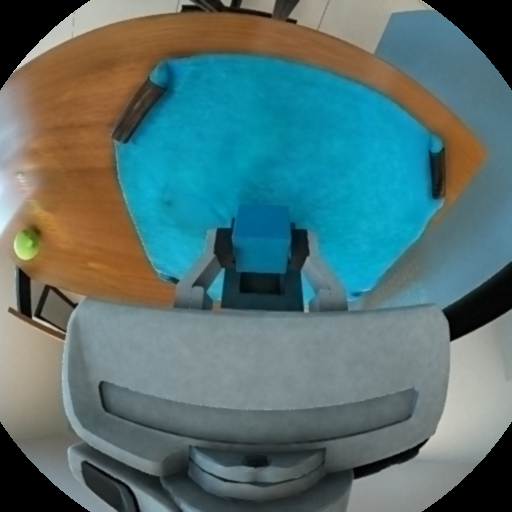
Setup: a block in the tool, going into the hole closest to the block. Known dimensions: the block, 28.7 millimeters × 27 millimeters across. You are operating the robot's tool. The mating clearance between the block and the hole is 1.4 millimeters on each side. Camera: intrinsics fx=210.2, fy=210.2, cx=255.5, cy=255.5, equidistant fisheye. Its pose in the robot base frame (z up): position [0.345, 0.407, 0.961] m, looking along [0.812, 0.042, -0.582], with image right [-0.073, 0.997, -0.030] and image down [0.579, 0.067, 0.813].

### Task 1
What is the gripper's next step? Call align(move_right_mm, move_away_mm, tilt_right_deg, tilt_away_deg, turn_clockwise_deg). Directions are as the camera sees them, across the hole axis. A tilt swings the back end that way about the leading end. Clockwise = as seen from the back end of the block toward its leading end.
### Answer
align(2.4, 0.0, 5, -2, -2)
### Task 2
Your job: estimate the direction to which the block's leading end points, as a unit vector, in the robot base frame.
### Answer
[0.99, 0.08, 0.05]
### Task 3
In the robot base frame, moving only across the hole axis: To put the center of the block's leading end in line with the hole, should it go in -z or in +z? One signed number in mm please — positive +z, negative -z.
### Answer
0
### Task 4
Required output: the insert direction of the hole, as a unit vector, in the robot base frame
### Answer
[1.00, 0.00, 0.00]
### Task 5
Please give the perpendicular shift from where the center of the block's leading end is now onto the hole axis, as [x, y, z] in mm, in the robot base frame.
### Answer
[0.0, 2.4, 0.3]
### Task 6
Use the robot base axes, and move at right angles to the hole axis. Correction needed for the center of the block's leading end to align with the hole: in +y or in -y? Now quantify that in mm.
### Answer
+y, 2 mm
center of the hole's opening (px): [262, 274]
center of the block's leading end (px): [261, 255]
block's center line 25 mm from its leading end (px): [262, 225]
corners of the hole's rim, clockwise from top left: [241, 256], [283, 258], [284, 294], [238, 292]
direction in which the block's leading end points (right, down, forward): [0.01, 0.63, 0.78]
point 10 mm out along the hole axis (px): [263, 267]
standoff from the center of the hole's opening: 23 mm
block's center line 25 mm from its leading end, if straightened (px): [266, 227]
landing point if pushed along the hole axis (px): [258, 274]
